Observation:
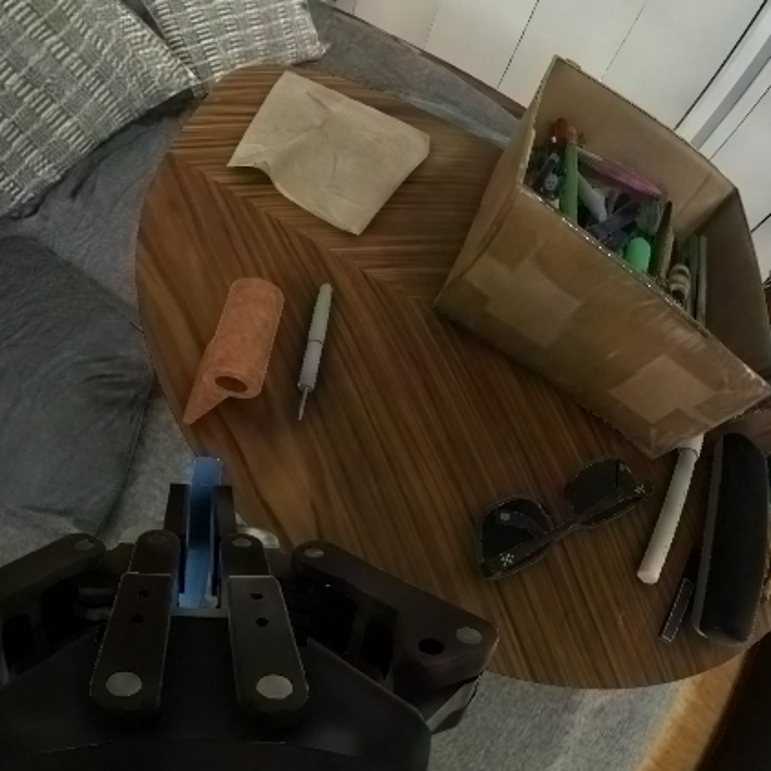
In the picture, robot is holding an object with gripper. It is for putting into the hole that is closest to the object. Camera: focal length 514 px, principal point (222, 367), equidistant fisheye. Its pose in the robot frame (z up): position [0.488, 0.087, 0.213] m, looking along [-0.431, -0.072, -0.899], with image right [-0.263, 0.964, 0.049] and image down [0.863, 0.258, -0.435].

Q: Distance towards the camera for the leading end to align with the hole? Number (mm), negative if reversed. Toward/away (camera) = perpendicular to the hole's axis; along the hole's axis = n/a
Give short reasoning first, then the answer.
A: Leading end at (208, 460), hole at (231, 384)
Gap along the axis ≈ 31.9 mm
Pushed straight in, it lands at (230, 384)
Its miss has a component of 0.0 px towards the camera
Scale that way ≈ 1.04 px/mm
Offset = 0.0 / 1.04 = 0.0 mm
Answer: 0.0

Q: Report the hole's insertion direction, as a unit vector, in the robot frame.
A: [-1.00, 0.00, 0.00]

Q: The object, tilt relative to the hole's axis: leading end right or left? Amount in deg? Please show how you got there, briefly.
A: Leading end at (208, 460)
50 mm back along its center line: (191, 595)
If it were straight, that would be at (169, 590)
The difference has a component of 22.7 px right
At about 2.86 px/mm, that's 22.7 / 2.86 = 7.9 mm
Its back end leans asin(7.9 / 50) = 9° that way, so its leading end points left
Answer: left, 9°

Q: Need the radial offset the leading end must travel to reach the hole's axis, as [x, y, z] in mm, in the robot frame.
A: [0.0, 0.1, 0.0]

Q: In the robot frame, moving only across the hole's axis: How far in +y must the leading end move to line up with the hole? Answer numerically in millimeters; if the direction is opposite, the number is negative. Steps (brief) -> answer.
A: Move right ≈ 0.1 mm, along [0.00, 1.00, -0.05]
Move away from the camera ≈ 0.0 mm, along [0.00, -0.05, -1.00]
y: 0.1 × 1.0 + 0.0 × -0.05 = 0.1 mm
Answer: 0.1

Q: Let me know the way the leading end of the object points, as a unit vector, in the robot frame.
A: [-0.99, -0.16, 0.06]

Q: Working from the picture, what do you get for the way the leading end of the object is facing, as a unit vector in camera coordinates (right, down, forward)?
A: [0.11, -0.92, 0.38]
